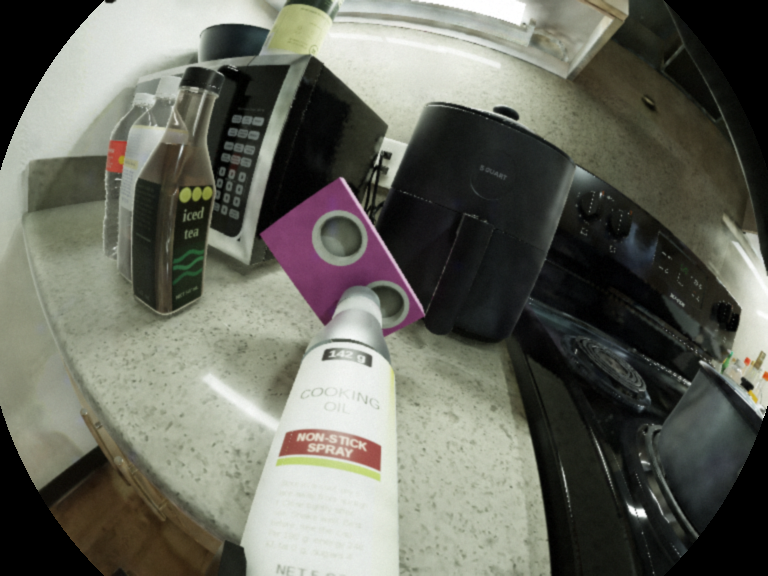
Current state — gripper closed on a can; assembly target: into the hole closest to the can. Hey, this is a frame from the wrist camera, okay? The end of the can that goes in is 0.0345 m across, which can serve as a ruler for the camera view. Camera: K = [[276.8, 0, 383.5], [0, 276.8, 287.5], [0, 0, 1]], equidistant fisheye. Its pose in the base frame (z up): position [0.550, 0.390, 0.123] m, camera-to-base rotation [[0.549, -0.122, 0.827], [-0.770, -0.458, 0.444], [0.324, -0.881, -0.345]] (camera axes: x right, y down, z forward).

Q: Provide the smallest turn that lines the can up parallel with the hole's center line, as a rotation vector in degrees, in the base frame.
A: [-2, 3, -1]
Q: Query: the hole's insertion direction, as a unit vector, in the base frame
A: [0.82, 0.58, 0.00]
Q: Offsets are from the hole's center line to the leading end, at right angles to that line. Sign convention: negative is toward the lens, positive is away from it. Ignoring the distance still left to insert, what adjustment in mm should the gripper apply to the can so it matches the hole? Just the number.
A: 3.3
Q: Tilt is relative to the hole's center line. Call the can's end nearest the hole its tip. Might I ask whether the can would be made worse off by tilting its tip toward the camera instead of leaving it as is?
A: Yes
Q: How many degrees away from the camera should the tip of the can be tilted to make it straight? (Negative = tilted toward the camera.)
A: 3.3°
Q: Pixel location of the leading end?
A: x=360, y=303
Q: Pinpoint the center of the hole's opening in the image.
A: x=383, y=305
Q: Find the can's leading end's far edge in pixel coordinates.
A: x=358, y=320
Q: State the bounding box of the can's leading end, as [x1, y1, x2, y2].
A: [340, 285, 380, 320]
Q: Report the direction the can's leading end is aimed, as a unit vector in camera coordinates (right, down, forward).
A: [0.01, -0.42, 0.91]
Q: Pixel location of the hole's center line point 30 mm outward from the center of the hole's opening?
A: x=382, y=322
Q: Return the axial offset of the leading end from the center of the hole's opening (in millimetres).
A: 8.0
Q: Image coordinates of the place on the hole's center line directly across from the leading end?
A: x=383, y=309
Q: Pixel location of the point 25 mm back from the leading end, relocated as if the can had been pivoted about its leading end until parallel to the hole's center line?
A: x=357, y=317
